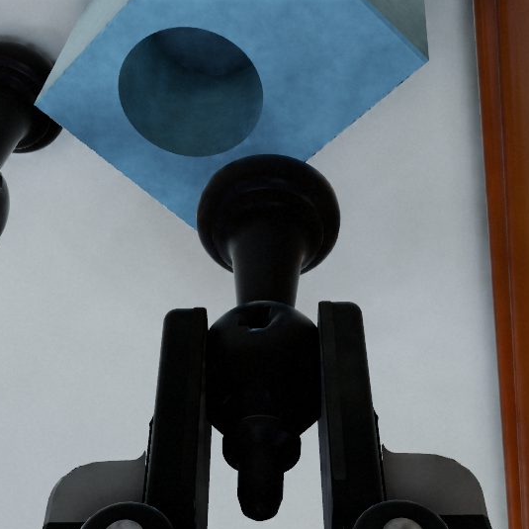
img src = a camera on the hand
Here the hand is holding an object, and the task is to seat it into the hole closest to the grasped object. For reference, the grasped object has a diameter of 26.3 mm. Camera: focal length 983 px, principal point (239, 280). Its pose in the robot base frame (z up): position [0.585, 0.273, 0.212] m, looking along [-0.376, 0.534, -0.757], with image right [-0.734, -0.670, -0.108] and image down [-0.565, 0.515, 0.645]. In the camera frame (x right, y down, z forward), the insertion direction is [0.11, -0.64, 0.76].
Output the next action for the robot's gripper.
Tilt the object's tail end 4° left, pivoting on its leading end. Move the object 19 mm left and 8 mm to the near side. Then push it straight in.
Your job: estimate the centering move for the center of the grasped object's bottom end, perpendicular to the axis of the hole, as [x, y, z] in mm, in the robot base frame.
[20.5, 2.8, 0.0]
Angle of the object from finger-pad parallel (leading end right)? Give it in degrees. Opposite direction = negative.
1
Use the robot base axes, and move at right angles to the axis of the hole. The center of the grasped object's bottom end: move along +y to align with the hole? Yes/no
Yes
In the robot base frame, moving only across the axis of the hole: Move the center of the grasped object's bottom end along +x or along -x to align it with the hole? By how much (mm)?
+x, 21 mm
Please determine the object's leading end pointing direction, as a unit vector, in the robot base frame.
[0.05, 0.04, -1.00]
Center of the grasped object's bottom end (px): (268, 210)
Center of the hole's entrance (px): (190, 94)
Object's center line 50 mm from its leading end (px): (262, 415)
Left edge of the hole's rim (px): (118, 79)
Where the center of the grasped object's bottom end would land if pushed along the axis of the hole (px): (276, 151)
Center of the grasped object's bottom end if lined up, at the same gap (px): (174, 150)
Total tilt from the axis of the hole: 4°
